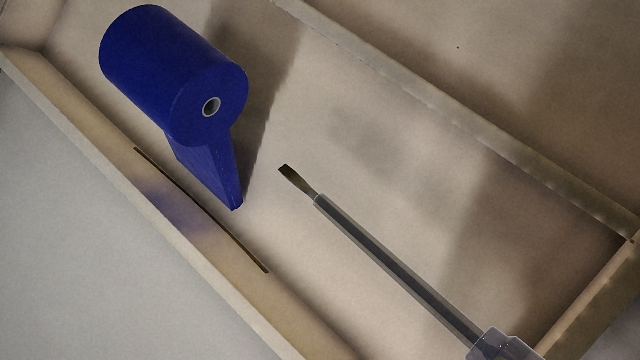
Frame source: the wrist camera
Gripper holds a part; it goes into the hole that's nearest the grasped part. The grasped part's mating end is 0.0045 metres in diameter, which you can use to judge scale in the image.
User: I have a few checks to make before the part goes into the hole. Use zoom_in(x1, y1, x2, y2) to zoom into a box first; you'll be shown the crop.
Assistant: zoom_in(170, 90, 380, 300)
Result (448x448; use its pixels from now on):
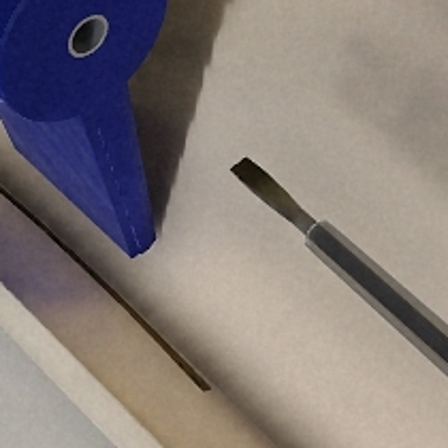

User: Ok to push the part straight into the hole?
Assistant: Not yet. Shift the part 7.0 mm to the near side. Then slide it straight in.

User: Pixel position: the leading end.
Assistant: (238, 163)

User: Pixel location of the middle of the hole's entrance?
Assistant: (88, 36)

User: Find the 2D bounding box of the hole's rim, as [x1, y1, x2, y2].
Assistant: [71, 18, 104, 53]

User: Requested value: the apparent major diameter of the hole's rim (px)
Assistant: 40

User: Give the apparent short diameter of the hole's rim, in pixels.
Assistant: 25

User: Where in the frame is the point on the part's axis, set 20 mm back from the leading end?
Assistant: (347, 260)

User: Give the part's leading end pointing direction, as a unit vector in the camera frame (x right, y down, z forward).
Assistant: [-0.69, -0.60, 0.42]

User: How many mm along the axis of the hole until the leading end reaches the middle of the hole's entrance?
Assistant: 25.2 mm

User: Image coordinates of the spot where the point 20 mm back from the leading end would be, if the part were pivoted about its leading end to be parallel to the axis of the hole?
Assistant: (351, 259)

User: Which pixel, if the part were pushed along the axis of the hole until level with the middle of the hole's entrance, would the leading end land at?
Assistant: (112, 56)
